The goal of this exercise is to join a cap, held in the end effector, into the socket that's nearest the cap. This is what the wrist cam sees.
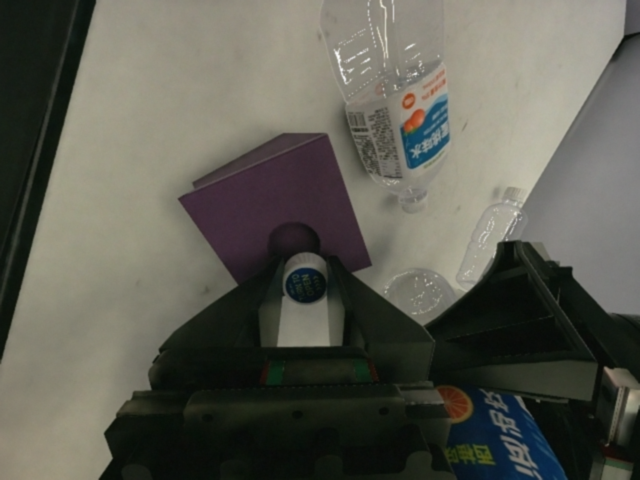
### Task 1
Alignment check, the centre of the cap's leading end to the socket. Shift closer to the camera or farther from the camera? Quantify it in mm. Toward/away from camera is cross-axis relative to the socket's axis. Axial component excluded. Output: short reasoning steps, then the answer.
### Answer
Leading end at [306, 273], socket at [293, 246]
Gap along the axis ≈ 4.1 mm
Pushed straight in, it lands at [306, 269]
Its miss has a component of 22.3 px farther from the camera
Scale that way ≈ 1.29 px/mm
Offset = 22.3 / 1.29 = 17.3 mm
=> Closer, 17.3 mm
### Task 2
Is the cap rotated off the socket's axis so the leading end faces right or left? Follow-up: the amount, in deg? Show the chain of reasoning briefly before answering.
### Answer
Leading end at [306, 273]
10 mm back along its center line: [306, 280]
If it were straight, that would be at [306, 282]
The difference has a component of 0.1 px left
At about 1.6 px/mm, that's 0.1 / 1.6 = 0.1 mm
Its tail end leans asin(0.1 / 10) = 1° that way, so its leading end points right
=> Right, 1°
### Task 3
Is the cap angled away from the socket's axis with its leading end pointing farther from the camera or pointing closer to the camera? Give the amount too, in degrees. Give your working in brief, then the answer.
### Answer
If it were straight, the cap would be seen about 35° from end-on
It's seen about 29° from end-on
Its tail end leans 35 - 29 = 6° closer to the camera, so its leading end points farther from the camera
=> Farther, 6°
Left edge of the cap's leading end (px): [283, 271]
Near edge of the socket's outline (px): [295, 221]
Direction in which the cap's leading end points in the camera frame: [-0.05, -0.35, 0.93]
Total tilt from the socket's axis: 6°
